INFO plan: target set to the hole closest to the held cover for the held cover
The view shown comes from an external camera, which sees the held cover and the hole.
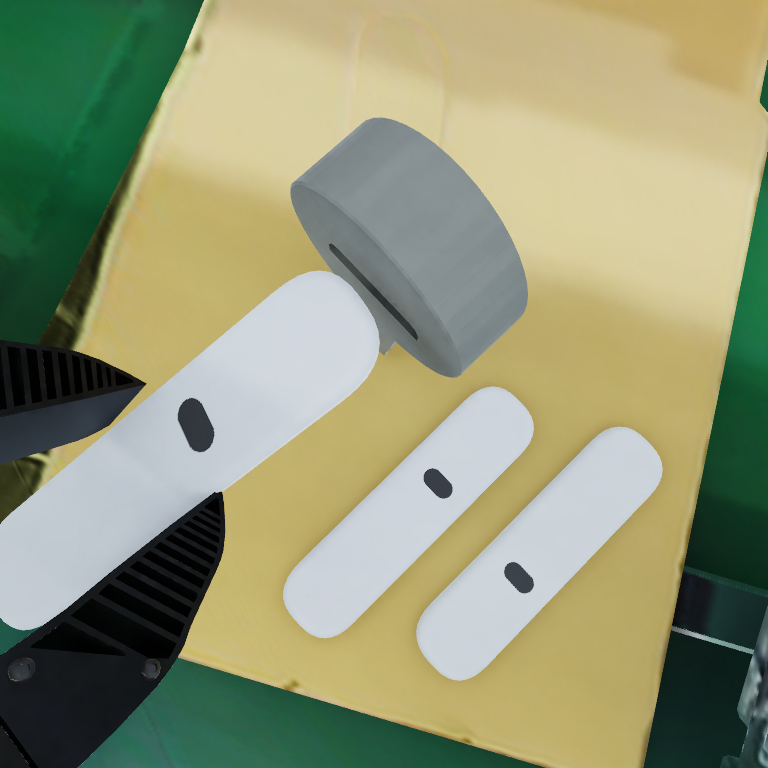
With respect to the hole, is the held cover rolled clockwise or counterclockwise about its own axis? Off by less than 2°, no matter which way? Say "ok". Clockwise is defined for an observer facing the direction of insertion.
Counterclockwise

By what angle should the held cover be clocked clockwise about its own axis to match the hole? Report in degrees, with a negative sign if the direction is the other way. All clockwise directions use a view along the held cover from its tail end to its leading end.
15.4

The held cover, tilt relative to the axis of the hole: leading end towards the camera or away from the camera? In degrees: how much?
Towards, 15.6°

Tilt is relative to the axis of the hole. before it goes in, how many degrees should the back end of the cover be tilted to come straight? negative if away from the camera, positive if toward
+15.6°

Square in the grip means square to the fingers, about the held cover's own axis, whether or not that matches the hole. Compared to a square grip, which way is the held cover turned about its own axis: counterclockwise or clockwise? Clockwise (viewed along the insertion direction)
Counterclockwise

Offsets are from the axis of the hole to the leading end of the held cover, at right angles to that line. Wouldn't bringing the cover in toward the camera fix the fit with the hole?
No

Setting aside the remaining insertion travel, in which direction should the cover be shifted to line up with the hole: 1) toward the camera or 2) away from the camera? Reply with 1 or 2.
2

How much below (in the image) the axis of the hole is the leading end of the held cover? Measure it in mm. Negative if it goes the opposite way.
-1

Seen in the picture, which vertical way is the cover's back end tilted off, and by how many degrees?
Up, 3.4°

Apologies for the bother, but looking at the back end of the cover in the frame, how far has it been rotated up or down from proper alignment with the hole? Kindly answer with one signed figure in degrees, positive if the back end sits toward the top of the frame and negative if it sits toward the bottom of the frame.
+3.4°

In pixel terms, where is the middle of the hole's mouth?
(373, 290)

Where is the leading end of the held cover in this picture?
(360, 299)

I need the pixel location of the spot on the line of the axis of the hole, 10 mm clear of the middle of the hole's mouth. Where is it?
(349, 312)

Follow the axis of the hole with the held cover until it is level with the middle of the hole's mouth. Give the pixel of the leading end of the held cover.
(381, 279)

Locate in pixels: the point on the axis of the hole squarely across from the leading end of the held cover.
(354, 307)

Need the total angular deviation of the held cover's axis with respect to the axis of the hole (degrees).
15.9°
